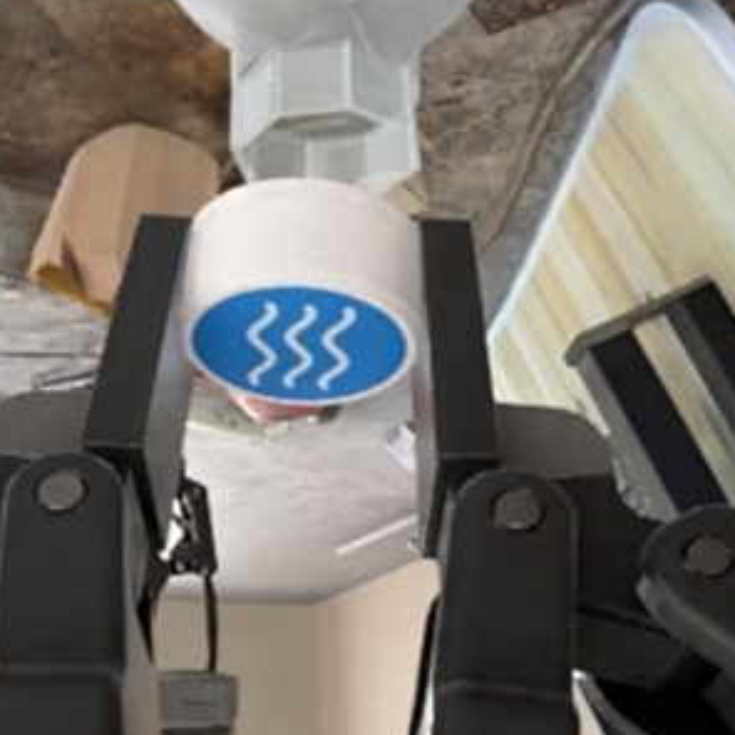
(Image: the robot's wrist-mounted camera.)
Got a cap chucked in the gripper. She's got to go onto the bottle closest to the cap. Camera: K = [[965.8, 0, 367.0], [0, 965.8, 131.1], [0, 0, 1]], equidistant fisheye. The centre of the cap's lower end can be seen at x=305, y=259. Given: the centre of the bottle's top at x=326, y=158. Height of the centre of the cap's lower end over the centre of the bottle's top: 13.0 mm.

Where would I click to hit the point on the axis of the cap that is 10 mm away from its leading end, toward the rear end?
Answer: x=301, y=322
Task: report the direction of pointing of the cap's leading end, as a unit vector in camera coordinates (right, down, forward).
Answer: [0.01, -0.70, 0.71]
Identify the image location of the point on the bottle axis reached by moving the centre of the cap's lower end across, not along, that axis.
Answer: x=328, y=244
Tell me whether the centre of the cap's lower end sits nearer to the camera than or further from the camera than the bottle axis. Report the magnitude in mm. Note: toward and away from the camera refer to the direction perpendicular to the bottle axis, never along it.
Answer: Further, 4.2 mm
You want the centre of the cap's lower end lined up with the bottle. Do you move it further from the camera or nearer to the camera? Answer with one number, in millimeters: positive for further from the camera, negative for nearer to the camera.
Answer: -4.2
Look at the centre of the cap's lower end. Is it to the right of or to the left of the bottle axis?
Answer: Left
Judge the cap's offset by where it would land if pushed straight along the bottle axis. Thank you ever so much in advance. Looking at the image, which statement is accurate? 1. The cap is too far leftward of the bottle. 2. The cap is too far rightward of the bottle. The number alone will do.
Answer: 1
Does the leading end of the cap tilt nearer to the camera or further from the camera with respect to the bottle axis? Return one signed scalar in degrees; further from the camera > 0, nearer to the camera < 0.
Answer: +12
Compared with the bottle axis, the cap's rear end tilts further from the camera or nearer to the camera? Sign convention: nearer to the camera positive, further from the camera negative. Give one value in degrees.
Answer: +12
